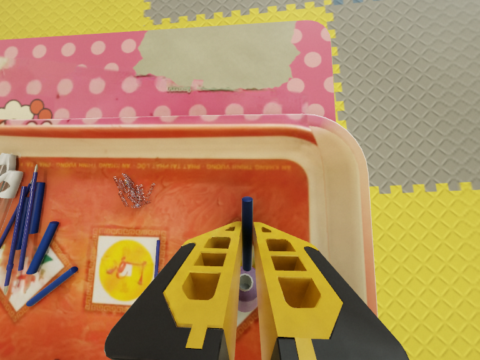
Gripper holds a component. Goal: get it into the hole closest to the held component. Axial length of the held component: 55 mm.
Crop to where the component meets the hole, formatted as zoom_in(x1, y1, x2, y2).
zoom_in(200, 220, 300, 320)
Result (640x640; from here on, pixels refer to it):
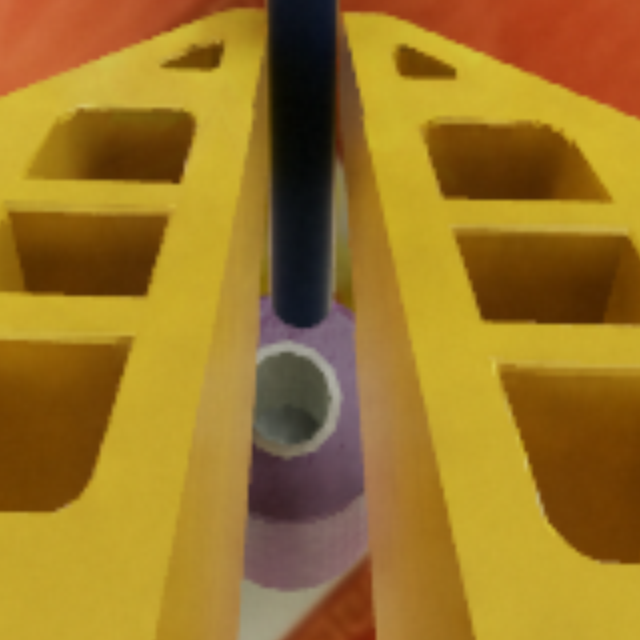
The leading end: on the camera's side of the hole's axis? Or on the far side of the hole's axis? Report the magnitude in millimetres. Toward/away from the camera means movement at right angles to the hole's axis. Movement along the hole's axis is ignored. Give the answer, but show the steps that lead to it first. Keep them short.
Leading end at (301, 302), hole at (287, 396)
Gap along the axis ≈ 13.3 mm
Pushed straight in, it lands at (300, 374)
Its miss has a component of 22.9 px away from the camera
Scale that way ≈ 9.18 px/mm
Offset = 22.9 / 9.18 = 2.5 mm
Answer: 2.5 mm to the far side
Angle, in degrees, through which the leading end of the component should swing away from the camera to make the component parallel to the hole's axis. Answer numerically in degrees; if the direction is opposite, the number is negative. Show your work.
Leading end at (301, 302)
30 mm back along its center line: (302, 85)
If it were straight, that would be at (304, 105)
The difference has a component of 21.1 px away from the camera
At about 7.97 px/mm, that's 21.1 / 7.97 = 2.6 mm
Its rear end leans asin(2.6 / 30) = 5° that way, so its leading end points towards the camera
Answer: 5
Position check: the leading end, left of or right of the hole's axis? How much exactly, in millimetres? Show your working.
Leading end at (301, 302), hole at (287, 396)
Gap along the axis ≈ 13.3 mm
Pushed straight in, it lands at (300, 374)
Its miss has a component of 13.1 px right
Scale that way ≈ 8.62 px/mm
Offset = 13.1 / 8.62 = 1.5 mm
Answer: 1.5 mm right
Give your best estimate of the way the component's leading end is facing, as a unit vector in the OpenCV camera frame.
[0.02, 0.94, 0.35]
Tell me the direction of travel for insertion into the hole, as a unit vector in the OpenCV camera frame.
[0.01, 0.90, 0.43]
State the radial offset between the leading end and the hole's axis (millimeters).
2.9
